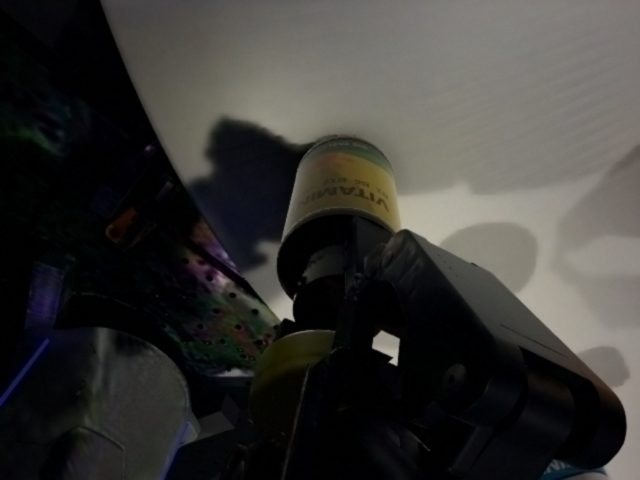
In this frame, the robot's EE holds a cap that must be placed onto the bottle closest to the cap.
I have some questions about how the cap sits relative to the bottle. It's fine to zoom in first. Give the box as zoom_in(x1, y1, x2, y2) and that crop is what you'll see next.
zoom_in(230, 210, 450, 430)
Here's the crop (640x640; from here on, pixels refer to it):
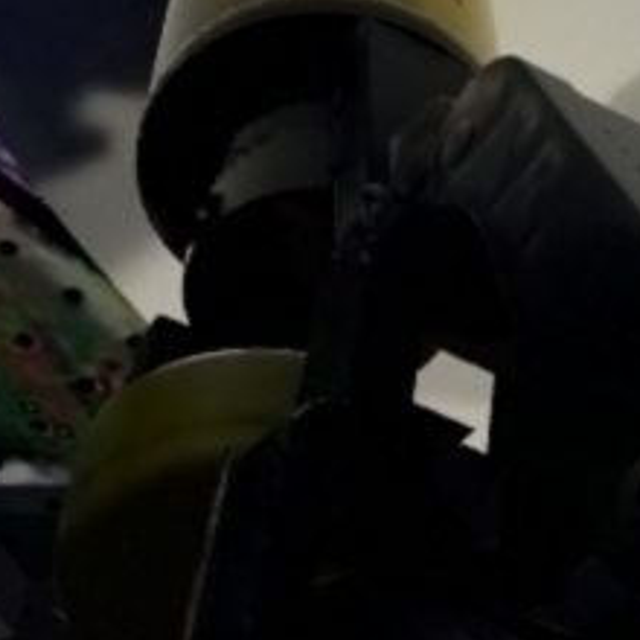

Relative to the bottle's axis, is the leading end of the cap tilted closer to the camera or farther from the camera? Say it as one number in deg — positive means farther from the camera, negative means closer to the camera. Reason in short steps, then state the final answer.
If it were straight, the cap would be seen about 48° from end-on
It's seen about 49° from end-on
Its back end leans 49 - 48 = 1° farther from the camera, so its leading end points closer to the camera
Answer: -1

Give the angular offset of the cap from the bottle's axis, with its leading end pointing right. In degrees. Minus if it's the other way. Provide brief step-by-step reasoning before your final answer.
Leading end at (264, 489)
10 mm back along its center line: (260, 568)
If it were straight, that would be at (258, 568)
The difference has a component of 2.3 px right
At about 10.21 px/mm, that's 2.3 / 10.21 = 0.2 mm
Its back end leans asin(0.2 / 10) = 1° that way, so its leading end points left
Answer: -1

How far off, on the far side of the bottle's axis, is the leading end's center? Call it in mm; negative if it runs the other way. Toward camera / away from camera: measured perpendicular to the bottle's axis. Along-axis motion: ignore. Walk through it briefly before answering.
Leading end at (264, 489), bottle at (319, 299)
Gap along the axis ≈ 24.8 mm
Pushed straight on, it lands at (276, 327)
Its miss has a component of 31.0 px farther from the camera
Scale that way ≈ 6.46 px/mm
Offset = 31.0 / 6.46 = 4.8 mm
Answer: 4.8

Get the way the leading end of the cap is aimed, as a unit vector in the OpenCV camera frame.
[0.04, -0.54, 0.84]

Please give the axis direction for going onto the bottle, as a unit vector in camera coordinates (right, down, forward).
[0.06, -0.54, 0.84]
